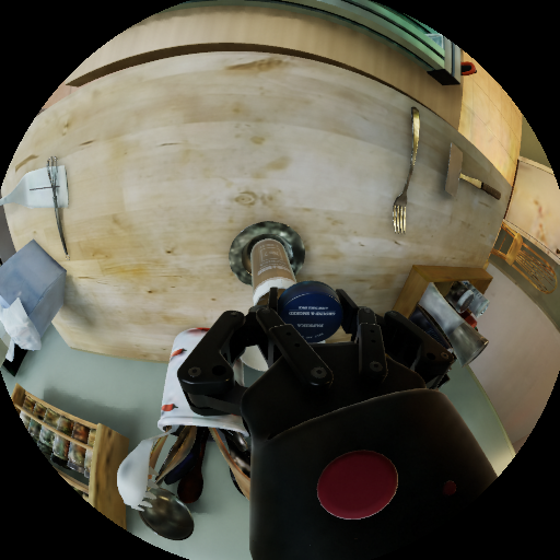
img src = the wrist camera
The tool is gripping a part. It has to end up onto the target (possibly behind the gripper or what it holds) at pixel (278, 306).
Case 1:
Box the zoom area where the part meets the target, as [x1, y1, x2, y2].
[220, 190, 370, 340]
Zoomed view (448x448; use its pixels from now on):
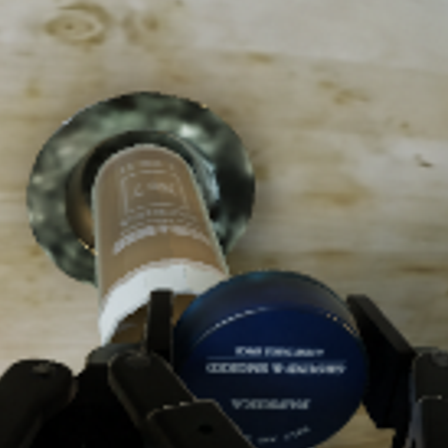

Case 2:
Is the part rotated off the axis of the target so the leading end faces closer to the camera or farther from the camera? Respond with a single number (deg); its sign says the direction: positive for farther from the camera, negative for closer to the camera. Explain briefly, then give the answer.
Leading end at (263, 354)
10 mm back along its center line: (269, 376)
If it were straight, that would be at (273, 380)
The difference has a component of 4.1 px closer to the camera
At about 2.56 px/mm, that's 4.1 / 2.56 = 1.6 mm
Its tail end leans asin(1.6 / 10) = 9° that way, so its leading end points farther from the camera
=> 9

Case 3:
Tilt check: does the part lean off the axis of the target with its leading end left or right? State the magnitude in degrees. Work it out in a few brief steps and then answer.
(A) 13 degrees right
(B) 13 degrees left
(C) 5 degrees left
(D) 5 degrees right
Leading end at (263, 354)
10 mm back along its center line: (269, 376)
If it were straight, that would be at (273, 380)
The difference has a component of 3.6 px left
At about 3.89 px/mm, that's 3.6 / 3.89 = 0.9 mm
Its tail end leans asin(0.9 / 10) = 5° that way, so its leading end points right
=> D

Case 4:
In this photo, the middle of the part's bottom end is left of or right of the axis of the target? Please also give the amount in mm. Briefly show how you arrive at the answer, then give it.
Leading end at (263, 354), target at (176, 348)
Gap along the axis ≈ 22.0 mm
Pushed straight on, it lands at (244, 303)
Its miss has a component of 78.1 px right
Scale that way ≈ 3.32 px/mm
Offset = 78.1 / 3.32 = 23.5 mm
=> 23.5 mm right

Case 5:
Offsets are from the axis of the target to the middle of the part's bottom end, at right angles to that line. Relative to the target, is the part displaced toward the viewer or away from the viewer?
Toward the viewer

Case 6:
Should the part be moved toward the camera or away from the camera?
away from the camera

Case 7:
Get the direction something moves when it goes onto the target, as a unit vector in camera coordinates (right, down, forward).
[-0.15, -0.57, 0.80]

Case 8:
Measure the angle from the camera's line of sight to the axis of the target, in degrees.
44

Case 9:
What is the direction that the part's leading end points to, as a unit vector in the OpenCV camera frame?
[-0.02, -0.47, 0.88]
